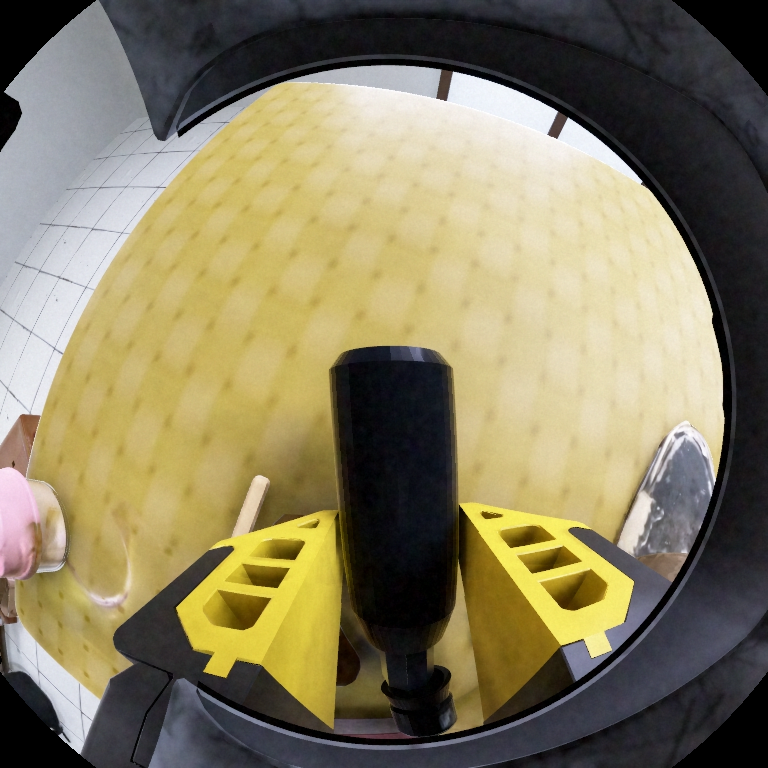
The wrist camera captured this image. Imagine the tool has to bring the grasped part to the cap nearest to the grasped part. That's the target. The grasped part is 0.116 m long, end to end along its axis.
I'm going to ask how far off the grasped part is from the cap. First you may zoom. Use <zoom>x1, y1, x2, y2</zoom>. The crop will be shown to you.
<zoom>270, 518, 520, 768</zoom>
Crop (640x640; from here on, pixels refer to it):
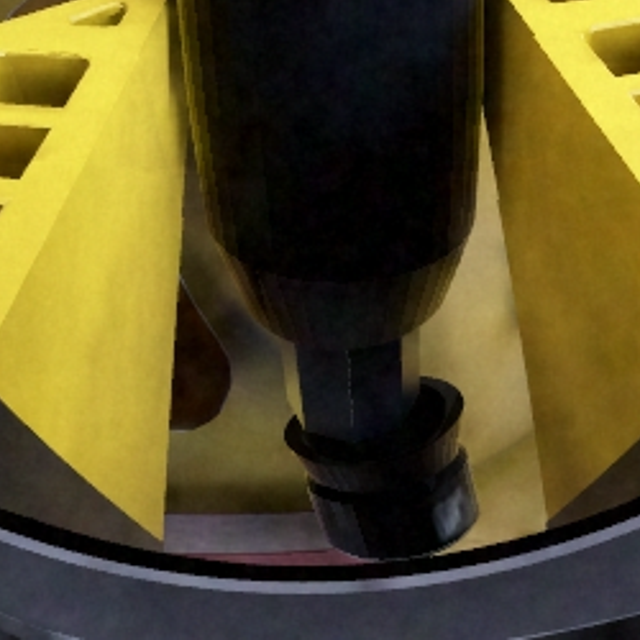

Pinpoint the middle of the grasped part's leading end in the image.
[353, 398]

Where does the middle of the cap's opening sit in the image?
[374, 419]

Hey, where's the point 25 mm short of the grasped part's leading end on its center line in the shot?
[348, 282]

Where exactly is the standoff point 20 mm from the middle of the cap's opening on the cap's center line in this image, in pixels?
[348, 316]

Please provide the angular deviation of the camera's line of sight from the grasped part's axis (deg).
42°

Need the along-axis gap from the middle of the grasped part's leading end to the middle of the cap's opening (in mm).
3.8 mm

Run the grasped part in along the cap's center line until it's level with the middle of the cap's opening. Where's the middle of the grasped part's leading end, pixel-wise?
[358, 416]

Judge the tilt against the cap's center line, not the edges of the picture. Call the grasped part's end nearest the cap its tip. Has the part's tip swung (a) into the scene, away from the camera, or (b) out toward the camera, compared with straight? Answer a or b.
a

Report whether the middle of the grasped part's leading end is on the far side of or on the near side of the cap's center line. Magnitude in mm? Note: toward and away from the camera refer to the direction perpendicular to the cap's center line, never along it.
far side, 1.9 mm

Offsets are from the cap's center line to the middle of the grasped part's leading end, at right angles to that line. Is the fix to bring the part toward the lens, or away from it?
Toward the lens, 1.9 mm.

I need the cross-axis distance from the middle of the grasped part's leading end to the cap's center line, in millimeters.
2.9 mm
